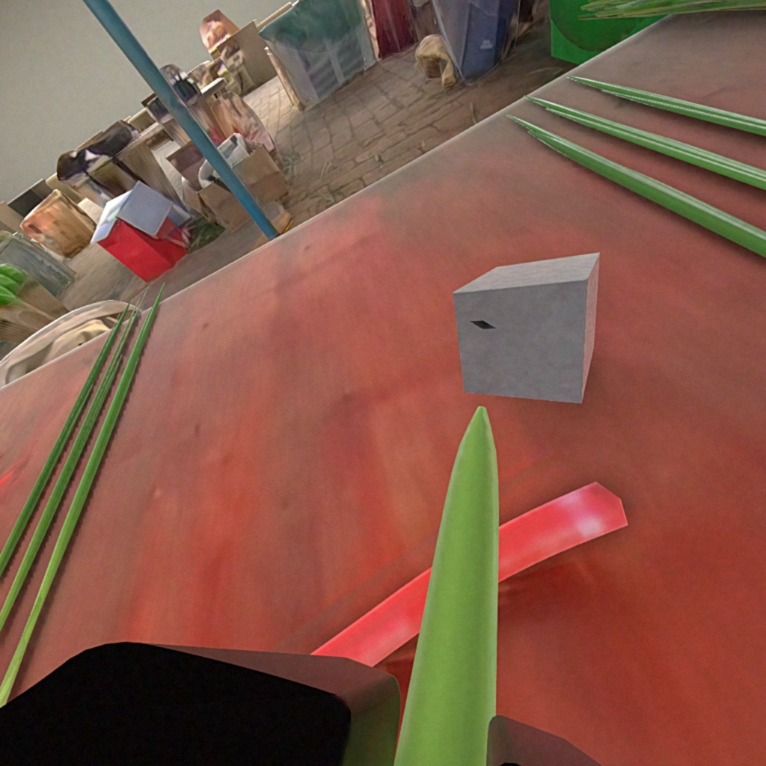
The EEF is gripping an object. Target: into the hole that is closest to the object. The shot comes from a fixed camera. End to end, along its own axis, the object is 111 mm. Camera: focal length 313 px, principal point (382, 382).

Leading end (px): (482, 406)
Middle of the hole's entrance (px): (482, 324)
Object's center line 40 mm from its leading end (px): (456, 654)
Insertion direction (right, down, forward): [0.56, -0.44, 0.71]
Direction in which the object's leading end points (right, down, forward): [0.32, -0.47, 0.83]
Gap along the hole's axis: 25.9 mm
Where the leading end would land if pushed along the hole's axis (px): (516, 355)
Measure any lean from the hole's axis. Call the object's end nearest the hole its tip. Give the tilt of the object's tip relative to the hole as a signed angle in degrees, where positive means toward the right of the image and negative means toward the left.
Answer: -15°
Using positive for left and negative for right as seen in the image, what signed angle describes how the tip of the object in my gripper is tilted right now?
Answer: 15°
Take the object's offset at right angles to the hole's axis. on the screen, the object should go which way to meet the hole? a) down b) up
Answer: b
